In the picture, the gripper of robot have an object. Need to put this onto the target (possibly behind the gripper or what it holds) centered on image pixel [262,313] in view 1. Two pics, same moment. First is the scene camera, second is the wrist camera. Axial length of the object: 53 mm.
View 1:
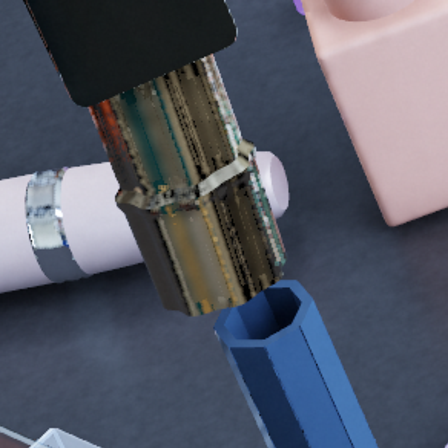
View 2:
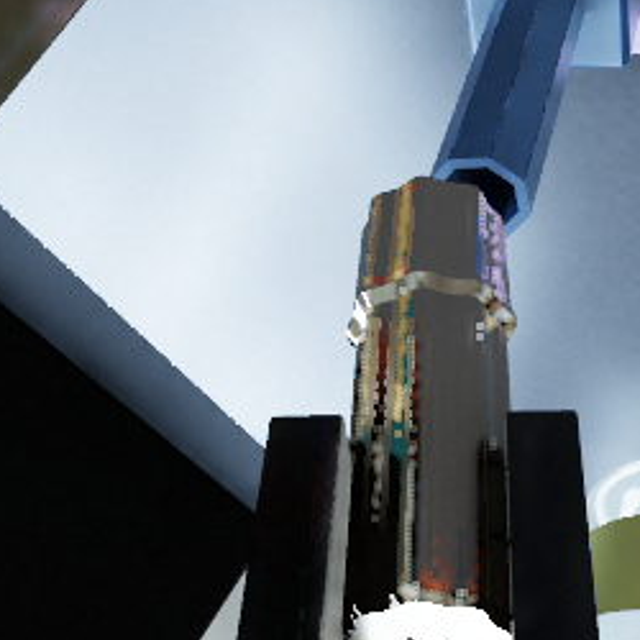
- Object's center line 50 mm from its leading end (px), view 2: (427, 610)
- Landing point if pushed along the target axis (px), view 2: (449, 179)

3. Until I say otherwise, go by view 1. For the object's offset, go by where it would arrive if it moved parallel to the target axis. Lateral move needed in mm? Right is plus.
3 mm
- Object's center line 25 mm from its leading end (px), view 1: (160, 108)

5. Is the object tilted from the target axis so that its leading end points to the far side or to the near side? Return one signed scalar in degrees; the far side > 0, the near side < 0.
-12

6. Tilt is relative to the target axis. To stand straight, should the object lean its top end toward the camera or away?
toward
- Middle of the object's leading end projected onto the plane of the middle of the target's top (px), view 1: (250, 337)
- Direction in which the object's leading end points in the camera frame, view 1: [0.30, 0.85, 0.42]
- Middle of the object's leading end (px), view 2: (432, 229)
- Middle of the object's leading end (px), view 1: (225, 281)

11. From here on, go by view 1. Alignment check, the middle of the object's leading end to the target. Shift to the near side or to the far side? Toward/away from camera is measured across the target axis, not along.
Far side

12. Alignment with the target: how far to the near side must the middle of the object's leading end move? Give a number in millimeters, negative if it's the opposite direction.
-4
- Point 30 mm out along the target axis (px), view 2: (423, 371)
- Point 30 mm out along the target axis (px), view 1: (183, 137)
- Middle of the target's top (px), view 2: (478, 199)

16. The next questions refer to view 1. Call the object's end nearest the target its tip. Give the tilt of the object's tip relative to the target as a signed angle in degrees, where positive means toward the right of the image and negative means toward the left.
-4°
